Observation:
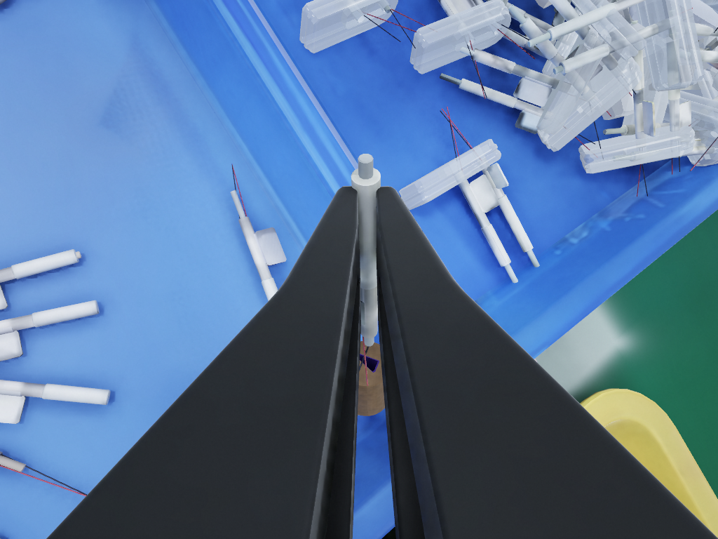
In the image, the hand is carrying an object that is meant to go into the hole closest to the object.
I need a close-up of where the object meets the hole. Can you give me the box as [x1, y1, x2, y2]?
[280, 340, 410, 470]
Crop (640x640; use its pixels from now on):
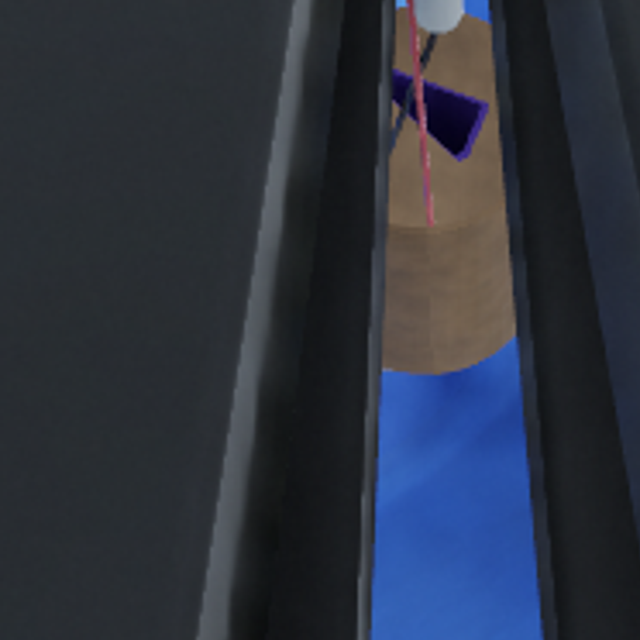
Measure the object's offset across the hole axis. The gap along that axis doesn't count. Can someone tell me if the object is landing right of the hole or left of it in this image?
It's landing left of it.
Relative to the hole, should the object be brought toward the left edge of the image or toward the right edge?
It should be brought toward the right edge.
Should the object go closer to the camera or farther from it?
Farther
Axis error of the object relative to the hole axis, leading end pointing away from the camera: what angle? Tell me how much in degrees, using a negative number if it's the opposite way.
+1
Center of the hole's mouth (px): [419, 112]
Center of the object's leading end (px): [400, 213]
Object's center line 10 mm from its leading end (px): [396, 132]
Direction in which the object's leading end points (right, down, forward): [0.03, 0.64, 0.77]
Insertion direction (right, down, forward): [0.03, 0.65, 0.76]
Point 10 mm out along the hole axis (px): [416, 28]
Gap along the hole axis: 2.8 mm
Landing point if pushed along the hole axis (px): [401, 234]
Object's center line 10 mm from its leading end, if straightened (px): [395, 129]
